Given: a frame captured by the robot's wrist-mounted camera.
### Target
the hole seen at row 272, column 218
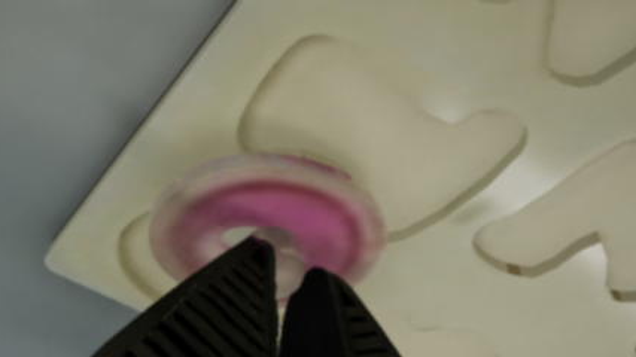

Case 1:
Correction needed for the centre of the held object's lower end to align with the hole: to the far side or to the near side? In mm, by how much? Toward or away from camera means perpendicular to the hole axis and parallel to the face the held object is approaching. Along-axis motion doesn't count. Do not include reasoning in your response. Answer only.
24.1 mm to the far side

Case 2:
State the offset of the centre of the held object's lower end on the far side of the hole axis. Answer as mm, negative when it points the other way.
-24.1

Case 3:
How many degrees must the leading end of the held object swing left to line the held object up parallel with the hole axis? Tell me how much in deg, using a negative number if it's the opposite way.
-10

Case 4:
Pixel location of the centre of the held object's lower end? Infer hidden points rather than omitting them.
[268, 235]

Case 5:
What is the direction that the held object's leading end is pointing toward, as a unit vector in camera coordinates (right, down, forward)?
[-0.09, -0.74, 0.66]

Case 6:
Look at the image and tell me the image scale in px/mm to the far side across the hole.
2.8

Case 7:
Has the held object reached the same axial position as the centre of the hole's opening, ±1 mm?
no

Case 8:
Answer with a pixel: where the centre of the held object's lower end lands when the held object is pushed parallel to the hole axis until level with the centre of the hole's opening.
[272, 203]

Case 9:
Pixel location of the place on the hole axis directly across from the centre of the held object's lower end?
[212, 303]
